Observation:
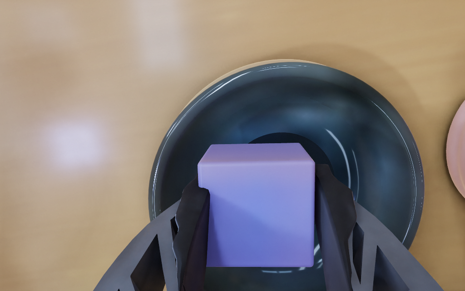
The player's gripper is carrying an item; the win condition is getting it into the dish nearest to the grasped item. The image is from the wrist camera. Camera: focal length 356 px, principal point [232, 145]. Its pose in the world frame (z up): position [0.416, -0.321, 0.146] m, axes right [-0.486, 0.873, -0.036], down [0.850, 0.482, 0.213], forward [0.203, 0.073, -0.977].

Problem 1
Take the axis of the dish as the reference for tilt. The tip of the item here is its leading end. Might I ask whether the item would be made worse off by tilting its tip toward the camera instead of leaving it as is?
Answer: No
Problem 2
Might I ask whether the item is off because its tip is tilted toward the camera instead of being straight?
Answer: No
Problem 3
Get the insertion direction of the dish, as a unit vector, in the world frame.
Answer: [0.00, 0.00, -1.00]
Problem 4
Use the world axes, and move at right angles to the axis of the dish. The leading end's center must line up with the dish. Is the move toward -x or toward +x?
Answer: +x
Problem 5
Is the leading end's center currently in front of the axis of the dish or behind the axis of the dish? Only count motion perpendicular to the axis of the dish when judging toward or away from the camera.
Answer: in front
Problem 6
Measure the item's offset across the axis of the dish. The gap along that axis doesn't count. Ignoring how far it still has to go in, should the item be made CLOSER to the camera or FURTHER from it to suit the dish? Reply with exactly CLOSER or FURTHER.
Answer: FURTHER
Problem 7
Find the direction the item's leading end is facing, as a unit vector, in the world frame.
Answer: [0.03, 0.04, -1.00]
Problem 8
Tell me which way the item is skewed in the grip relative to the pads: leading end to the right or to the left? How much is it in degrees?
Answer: 0 deg
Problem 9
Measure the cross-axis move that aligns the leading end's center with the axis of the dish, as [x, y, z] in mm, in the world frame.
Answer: [1.3, 12.6, 0.0]
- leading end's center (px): [255, 185]
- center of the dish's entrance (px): [285, 205]
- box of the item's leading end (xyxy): [209, 142, 300, 226]
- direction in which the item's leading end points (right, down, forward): [0.06, -0.17, 0.98]
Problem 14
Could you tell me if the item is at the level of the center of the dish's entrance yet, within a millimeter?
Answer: yes
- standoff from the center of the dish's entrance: 0.8 mm
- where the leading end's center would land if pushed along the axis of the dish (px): [255, 184]
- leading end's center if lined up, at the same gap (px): [286, 206]
